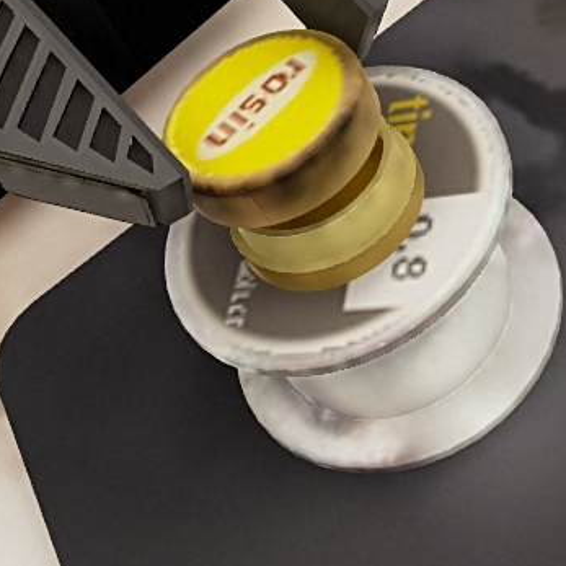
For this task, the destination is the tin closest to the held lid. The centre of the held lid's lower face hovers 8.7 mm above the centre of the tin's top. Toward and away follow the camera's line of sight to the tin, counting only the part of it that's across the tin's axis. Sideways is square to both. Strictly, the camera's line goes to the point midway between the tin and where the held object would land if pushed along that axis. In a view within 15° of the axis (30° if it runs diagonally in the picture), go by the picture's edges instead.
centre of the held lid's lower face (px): [280, 141]
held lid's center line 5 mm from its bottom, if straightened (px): [266, 117]
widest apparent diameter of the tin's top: 184 px
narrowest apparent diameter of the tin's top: 124 px
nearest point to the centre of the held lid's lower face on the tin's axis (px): [281, 123]
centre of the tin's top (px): [304, 162]
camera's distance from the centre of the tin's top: 18.1 cm
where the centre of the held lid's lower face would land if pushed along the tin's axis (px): [303, 180]
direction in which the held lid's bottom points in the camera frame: [0.40, 0.67, 0.62]
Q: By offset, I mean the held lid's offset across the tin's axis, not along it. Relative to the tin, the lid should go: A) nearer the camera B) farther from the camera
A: B
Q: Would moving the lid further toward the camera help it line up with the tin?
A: No
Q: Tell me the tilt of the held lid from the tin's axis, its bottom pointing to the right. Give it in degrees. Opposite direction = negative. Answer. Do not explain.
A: 1
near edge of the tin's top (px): [338, 219]
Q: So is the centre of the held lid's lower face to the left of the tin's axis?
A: yes
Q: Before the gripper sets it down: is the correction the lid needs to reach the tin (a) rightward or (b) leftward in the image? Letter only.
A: a
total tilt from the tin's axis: 1°
